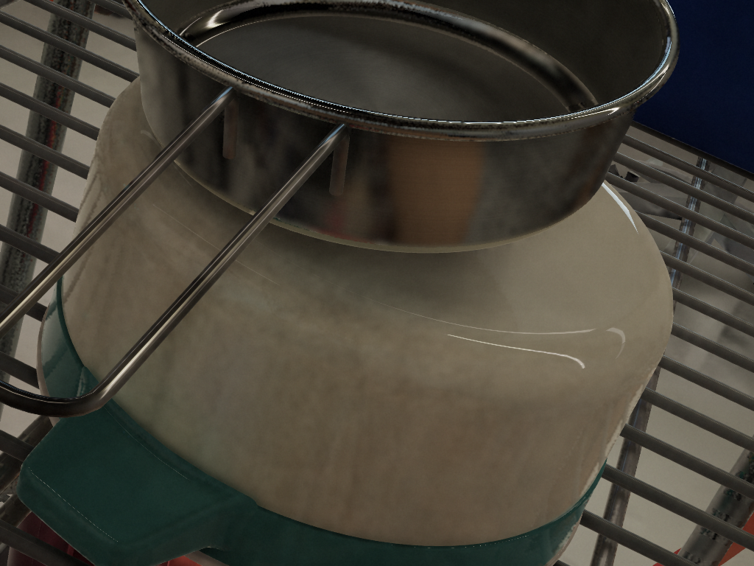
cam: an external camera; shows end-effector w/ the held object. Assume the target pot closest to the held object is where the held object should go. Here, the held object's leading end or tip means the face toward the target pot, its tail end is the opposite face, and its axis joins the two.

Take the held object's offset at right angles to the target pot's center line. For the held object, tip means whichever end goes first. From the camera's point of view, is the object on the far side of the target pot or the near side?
The near side
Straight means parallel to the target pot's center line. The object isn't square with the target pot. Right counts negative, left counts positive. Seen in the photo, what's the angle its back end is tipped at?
9.2°
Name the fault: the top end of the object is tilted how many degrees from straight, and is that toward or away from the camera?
6.9 degrees toward the camera
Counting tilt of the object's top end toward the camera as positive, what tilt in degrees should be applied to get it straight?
-6.9°
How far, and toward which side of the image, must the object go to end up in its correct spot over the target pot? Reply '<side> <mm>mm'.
right 10mm
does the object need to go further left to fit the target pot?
no
